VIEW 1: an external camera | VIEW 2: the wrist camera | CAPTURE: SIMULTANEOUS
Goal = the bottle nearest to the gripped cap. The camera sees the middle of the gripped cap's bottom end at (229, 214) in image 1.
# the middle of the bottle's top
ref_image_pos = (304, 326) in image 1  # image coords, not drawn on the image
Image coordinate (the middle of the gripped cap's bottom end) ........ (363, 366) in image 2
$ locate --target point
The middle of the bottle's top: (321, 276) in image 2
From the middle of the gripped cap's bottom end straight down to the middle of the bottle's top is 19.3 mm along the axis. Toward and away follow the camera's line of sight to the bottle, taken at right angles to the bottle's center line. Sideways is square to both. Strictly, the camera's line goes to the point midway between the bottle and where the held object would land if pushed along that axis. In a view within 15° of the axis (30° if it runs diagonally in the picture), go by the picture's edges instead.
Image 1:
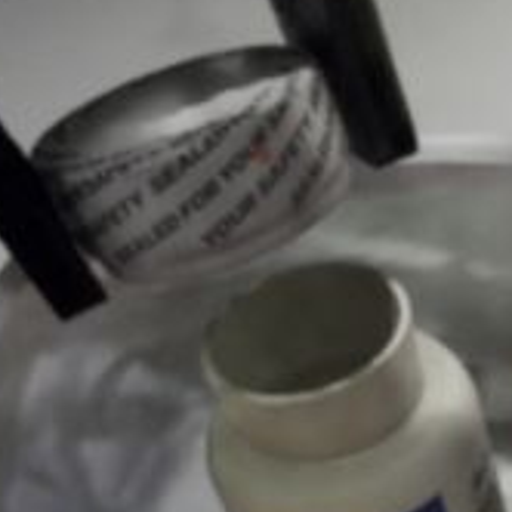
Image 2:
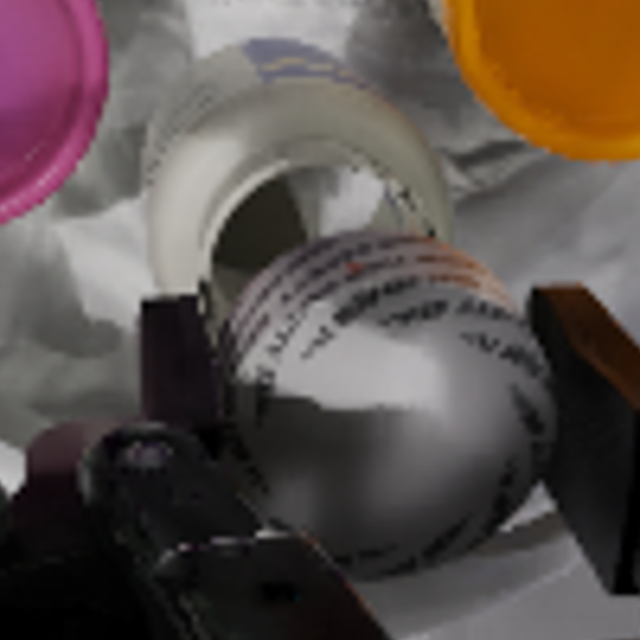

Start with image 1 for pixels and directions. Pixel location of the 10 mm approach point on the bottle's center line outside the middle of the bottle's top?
(284, 275)

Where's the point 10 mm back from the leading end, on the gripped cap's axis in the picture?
(197, 151)

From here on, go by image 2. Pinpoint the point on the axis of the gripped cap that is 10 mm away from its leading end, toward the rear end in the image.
(378, 407)

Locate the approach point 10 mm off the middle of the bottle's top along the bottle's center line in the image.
(331, 297)

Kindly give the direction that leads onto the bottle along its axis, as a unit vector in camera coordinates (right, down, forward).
[0.00, -0.30, 0.95]

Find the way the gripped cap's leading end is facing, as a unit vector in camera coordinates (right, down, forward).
[-0.03, -0.45, 0.89]

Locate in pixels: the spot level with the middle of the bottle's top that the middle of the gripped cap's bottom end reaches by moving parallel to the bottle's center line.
(341, 318)

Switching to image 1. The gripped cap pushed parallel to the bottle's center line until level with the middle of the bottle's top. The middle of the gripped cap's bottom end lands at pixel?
(272, 315)

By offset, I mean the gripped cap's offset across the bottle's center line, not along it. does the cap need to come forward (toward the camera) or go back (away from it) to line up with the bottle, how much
forward, 5.4 mm

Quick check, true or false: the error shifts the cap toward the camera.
False

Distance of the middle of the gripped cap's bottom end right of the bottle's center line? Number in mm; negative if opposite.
-4.0

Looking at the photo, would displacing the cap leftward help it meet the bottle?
No

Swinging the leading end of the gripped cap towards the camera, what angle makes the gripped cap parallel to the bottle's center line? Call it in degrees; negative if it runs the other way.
-9

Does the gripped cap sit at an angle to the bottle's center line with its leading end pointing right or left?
right

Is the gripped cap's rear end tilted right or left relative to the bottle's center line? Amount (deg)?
3° left
